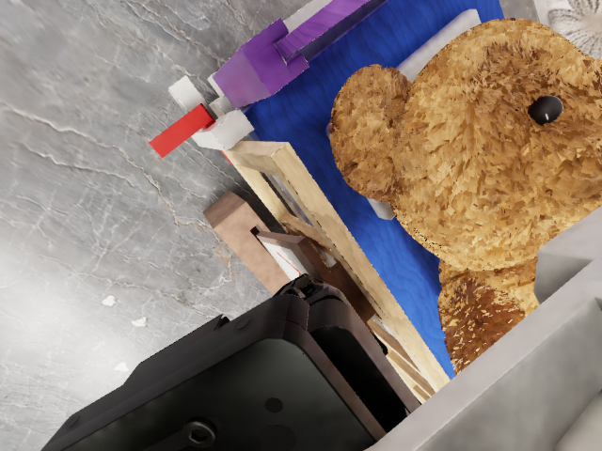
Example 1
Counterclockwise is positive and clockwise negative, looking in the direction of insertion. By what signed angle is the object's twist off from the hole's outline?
-4°

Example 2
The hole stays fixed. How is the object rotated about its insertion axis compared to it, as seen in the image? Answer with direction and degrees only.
clockwise 4 degrees

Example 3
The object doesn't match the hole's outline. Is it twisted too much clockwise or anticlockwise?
clockwise

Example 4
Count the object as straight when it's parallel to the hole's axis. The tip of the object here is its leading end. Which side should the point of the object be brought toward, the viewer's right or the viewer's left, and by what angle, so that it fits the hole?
The viewer's left, 2°

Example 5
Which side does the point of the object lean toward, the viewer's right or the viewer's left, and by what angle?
The viewer's right, 2°

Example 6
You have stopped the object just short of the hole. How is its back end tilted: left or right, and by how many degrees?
Left, 2°

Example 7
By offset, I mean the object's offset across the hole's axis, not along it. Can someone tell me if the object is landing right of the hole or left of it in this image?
It's landing left of it.

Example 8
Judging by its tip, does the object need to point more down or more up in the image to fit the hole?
up
